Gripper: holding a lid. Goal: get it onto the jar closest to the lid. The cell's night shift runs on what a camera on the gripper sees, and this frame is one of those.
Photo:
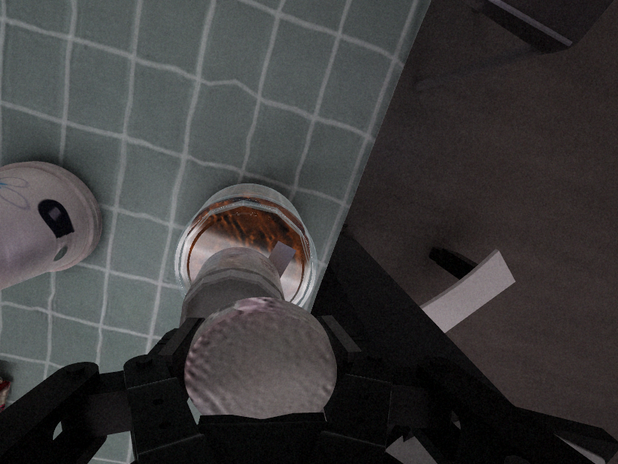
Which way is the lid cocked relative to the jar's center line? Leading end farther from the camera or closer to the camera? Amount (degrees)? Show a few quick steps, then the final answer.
Leading end at (261, 360)
10 mm back along its center line: (261, 377)
If it were straight, that would be at (261, 377)
The difference has a component of 0.4 px farther from the camera
At about 2.32 px/mm, that's 0.4 / 2.32 = 0.2 mm
Its tail end leans asin(0.2 / 10) = 1° that way, so its leading end points closer to the camera
Final answer: 1 degree closer

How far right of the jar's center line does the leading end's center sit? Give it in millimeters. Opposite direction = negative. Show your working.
Leading end at (261, 360), jar at (233, 326)
Gap along the axis ≈ 25.1 mm
Pushed straight on, it lands at (260, 327)
Its miss has a component of 27.0 px right
Scale that way ≈ 2.23 px/mm
Offset = 27.0 / 2.23 = 12.1 mm
Final answer: 12.1

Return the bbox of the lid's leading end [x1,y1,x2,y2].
[189, 297, 331, 415]

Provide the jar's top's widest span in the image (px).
108

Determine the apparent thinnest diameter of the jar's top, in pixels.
94

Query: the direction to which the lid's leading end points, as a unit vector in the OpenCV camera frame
[-0.04, -0.37, 0.93]

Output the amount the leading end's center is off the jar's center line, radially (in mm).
12.1
